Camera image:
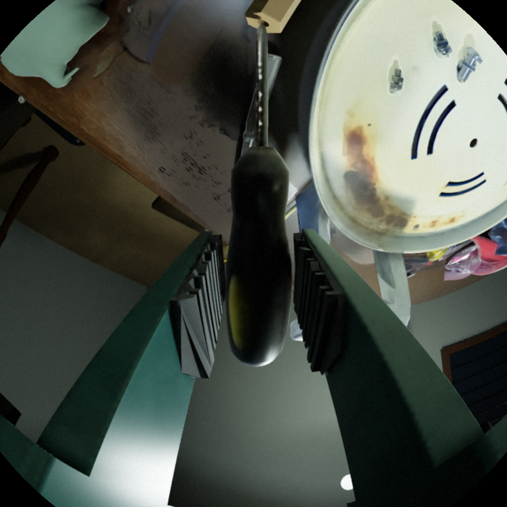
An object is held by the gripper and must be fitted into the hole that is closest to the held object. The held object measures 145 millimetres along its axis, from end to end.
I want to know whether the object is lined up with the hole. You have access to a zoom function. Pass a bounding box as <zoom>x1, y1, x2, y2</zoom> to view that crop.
<zoom>190, 0, 290, 100</zoom>
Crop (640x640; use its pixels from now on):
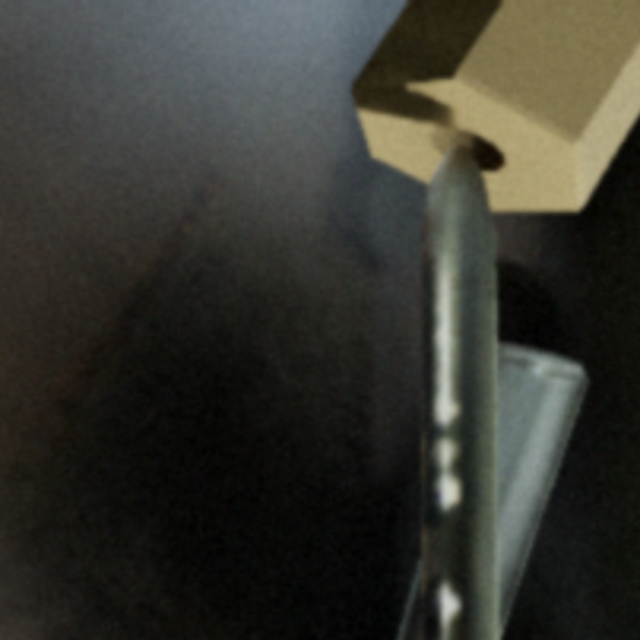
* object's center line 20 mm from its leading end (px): (454, 399)
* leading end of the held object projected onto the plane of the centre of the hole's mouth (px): (475, 122)
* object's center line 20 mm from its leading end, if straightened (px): (318, 392)
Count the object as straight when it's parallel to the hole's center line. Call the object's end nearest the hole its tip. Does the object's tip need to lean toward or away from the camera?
It needs to lean toward the camera.
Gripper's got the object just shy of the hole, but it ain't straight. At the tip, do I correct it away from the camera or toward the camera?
Toward
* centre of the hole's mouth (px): (467, 149)
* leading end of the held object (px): (458, 149)
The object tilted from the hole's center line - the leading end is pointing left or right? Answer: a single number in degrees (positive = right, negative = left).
-20
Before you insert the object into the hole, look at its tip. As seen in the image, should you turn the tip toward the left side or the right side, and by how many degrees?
The right side, 20 degrees
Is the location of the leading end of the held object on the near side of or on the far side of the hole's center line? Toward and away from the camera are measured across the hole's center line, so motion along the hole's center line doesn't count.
near side
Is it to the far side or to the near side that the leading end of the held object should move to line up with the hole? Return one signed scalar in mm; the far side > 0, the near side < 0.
3.9
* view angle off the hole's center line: 59 degrees
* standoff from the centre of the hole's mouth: 2.6 mm
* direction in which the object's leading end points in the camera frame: [0.02, -0.94, -0.35]
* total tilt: 23 degrees
